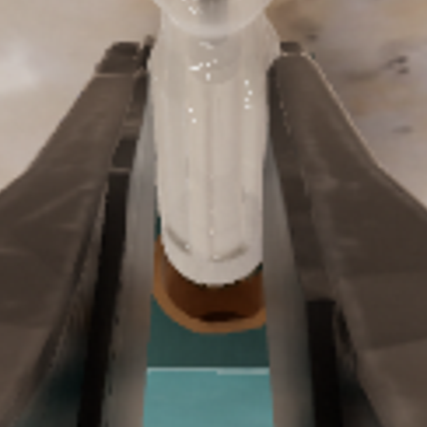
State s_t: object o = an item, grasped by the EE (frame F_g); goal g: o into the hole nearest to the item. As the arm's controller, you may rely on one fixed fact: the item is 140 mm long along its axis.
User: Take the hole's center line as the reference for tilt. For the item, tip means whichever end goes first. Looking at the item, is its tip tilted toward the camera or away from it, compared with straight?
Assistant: away

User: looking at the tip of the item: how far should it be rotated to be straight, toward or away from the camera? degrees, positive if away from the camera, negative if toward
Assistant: -5.0°

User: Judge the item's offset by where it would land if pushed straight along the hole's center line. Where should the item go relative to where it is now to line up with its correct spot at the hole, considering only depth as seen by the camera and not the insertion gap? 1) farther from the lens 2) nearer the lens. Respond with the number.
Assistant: 2
